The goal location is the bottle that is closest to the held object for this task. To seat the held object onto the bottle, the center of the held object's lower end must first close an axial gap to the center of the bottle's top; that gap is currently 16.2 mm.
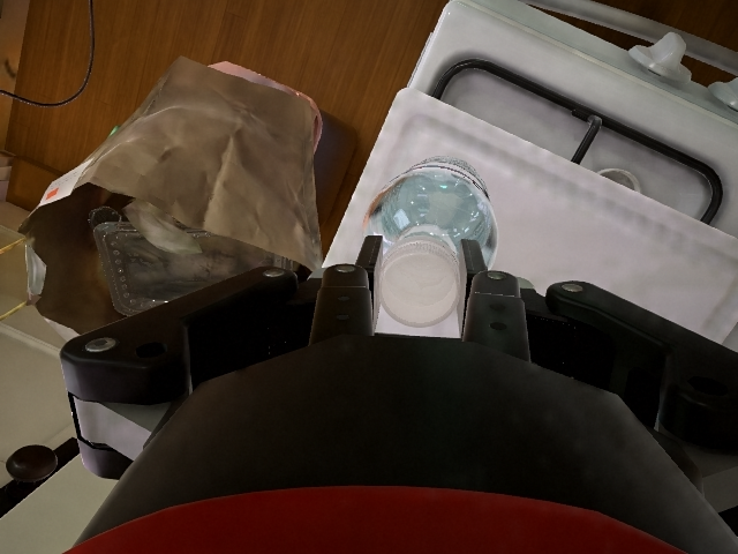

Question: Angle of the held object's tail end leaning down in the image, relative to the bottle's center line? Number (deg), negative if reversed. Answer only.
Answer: 6
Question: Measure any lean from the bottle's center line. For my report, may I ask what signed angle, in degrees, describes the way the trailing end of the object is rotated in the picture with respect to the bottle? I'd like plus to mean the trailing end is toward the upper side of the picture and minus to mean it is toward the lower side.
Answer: -6°
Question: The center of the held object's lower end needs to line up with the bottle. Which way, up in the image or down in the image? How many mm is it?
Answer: 0 mm
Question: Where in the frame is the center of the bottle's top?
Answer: (422, 263)
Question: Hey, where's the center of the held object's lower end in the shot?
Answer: (419, 274)
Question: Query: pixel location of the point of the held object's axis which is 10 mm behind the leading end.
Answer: (418, 285)
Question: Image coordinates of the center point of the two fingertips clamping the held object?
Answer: (420, 264)
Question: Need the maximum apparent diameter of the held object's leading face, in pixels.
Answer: 83
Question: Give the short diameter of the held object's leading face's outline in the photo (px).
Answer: 77
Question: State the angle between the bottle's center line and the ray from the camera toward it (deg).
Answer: 14
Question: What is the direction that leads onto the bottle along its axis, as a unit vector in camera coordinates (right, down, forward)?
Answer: [0.16, -0.25, 0.95]
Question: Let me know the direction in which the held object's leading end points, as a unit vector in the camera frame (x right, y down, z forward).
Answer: [0.11, -0.36, 0.93]
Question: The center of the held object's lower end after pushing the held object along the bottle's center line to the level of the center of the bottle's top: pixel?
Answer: (422, 264)
